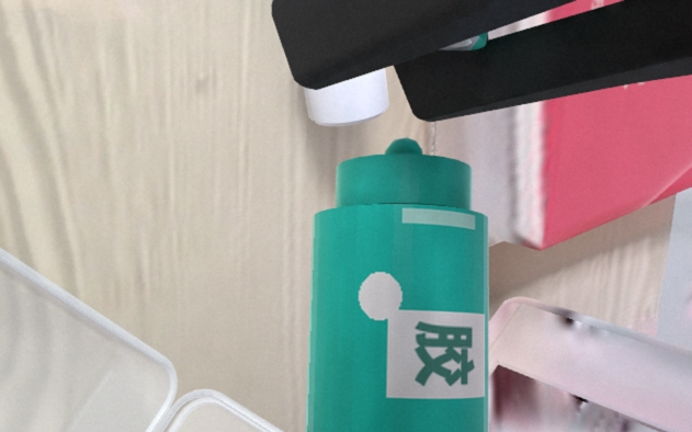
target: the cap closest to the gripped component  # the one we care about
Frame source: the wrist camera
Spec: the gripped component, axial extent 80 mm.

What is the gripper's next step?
Tilt the gripped component's tail end 10 degrees left and 13 degrees away from the camera, pivoting on its leading end. Shift the gripped component 3.6 mm left. Then guide it straight in.

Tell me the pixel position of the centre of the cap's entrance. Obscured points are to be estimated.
(399, 30)

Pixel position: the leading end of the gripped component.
(403, 138)

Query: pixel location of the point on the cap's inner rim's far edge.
(398, 42)

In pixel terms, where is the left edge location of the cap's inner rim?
(328, 17)

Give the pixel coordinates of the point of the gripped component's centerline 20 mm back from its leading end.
(402, 274)

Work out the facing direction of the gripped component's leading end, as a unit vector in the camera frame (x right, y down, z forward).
[0.02, -0.99, 0.16]

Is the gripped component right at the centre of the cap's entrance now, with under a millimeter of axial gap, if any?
no

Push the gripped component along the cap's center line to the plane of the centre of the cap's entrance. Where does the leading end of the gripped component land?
(423, 34)

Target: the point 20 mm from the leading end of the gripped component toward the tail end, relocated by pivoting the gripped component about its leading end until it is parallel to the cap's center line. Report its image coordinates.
(378, 270)
